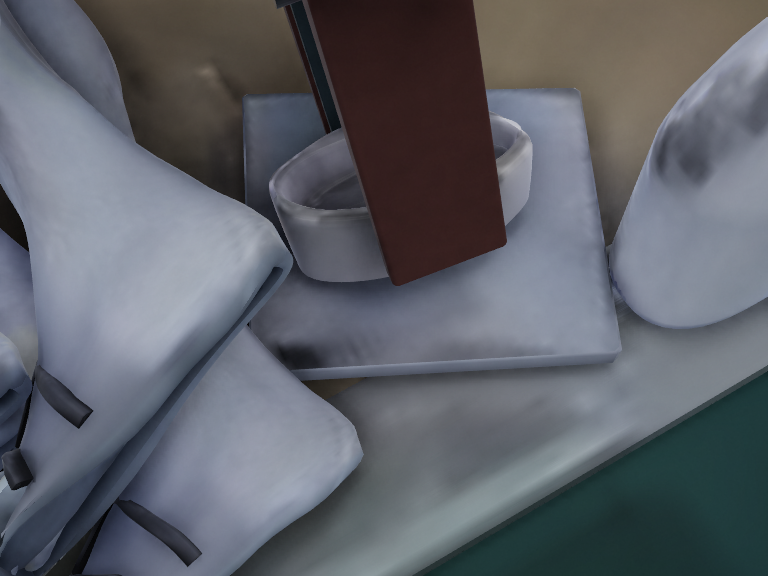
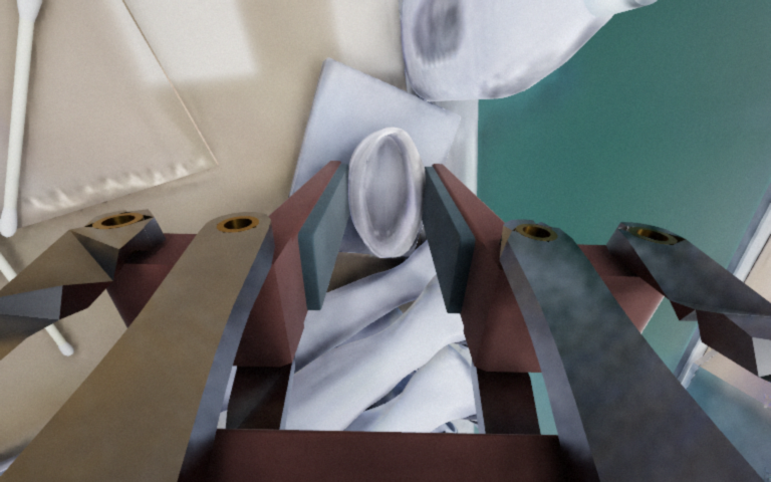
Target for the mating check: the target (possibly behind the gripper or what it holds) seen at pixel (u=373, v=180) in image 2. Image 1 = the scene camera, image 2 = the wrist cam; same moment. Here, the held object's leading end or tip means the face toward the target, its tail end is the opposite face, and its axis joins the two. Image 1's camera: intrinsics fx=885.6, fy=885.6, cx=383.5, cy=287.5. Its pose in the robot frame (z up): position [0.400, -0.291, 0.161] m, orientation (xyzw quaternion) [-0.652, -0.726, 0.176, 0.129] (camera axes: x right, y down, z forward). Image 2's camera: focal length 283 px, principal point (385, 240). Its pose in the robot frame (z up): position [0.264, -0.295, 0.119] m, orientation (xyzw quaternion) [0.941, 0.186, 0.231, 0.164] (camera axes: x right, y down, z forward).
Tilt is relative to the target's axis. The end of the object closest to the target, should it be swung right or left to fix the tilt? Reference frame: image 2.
It should be swung left.

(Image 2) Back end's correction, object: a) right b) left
a

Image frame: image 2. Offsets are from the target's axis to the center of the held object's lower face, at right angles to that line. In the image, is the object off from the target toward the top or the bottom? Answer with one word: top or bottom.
bottom

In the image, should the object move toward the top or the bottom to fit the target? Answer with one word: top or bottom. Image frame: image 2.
top

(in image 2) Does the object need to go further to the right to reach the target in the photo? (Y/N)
N

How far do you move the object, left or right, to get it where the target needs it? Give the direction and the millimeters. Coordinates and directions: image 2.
2 mm left

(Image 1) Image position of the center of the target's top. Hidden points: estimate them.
(417, 213)

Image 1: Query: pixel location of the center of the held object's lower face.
(408, 214)

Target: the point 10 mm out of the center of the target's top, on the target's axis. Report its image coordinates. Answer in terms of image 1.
(416, 186)

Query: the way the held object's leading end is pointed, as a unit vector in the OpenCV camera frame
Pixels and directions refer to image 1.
[0.13, 0.58, 0.80]

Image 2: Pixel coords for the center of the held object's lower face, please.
(381, 187)

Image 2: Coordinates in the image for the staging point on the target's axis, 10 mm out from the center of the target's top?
(382, 185)

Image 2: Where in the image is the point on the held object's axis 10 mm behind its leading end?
(385, 194)

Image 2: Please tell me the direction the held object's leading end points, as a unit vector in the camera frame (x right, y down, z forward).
[-0.18, -0.43, 0.88]

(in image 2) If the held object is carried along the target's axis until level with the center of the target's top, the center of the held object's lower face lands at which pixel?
(377, 185)

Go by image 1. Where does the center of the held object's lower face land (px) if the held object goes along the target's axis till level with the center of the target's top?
(409, 225)
